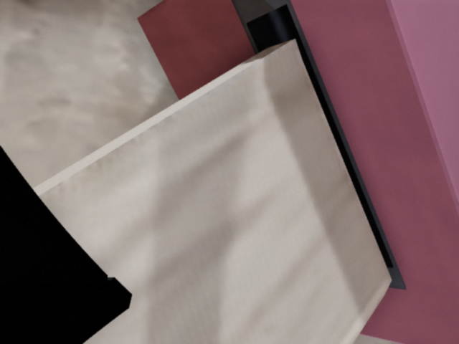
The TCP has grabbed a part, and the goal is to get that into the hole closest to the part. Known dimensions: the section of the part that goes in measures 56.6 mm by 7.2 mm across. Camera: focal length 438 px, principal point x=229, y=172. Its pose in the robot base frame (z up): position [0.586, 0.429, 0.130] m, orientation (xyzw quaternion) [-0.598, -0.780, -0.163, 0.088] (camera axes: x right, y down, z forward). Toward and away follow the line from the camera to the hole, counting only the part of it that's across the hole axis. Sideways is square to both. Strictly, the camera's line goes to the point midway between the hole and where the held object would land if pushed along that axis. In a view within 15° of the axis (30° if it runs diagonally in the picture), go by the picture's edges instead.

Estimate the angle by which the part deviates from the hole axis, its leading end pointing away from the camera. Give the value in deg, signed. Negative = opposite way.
-3
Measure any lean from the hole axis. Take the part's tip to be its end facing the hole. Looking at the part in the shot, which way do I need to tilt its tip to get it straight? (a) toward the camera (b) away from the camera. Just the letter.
b
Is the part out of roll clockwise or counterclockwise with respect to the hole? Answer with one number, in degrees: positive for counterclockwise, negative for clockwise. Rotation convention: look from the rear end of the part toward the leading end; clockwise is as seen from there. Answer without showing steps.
-1
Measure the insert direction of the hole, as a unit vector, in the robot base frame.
[-0.63, 0.65, -0.43]
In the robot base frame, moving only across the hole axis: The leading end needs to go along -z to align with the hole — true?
yes
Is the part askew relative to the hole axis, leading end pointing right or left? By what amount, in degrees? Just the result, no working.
1 deg right
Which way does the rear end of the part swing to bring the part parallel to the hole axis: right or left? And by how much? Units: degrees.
1 deg right
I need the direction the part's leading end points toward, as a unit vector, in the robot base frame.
[-0.65, 0.66, -0.38]
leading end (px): x=334, y=171
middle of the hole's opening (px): x=323, y=152
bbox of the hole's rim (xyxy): [245, 3, 394, 268]
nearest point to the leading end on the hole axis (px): x=318, y=157
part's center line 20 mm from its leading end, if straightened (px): x=280, y=229
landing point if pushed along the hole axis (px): x=339, y=165
